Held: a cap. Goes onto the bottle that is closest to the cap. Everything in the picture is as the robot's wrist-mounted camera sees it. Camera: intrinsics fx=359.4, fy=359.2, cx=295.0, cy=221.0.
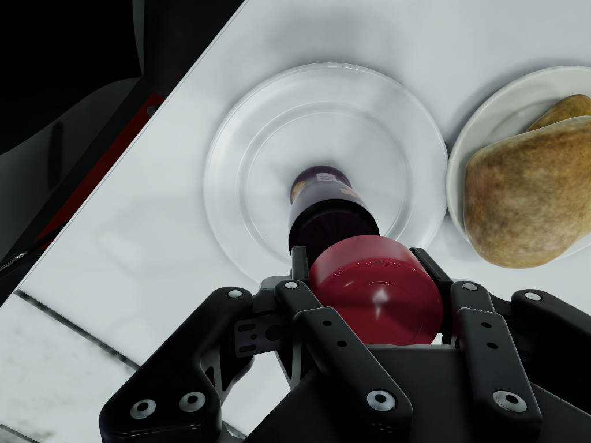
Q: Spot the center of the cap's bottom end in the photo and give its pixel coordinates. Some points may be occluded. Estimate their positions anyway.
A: (364, 289)
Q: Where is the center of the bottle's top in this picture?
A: (336, 251)
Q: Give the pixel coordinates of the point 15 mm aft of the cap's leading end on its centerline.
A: (371, 310)
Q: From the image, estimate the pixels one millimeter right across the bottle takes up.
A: 2.0
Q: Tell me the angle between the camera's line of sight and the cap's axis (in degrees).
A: 33.3 degrees
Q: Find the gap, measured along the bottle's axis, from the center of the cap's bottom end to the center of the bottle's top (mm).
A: 34 mm
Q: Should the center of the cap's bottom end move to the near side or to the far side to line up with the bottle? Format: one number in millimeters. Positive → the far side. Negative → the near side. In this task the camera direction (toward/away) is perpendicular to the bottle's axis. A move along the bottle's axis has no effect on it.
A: -4
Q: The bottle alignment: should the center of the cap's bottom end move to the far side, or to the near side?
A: near side
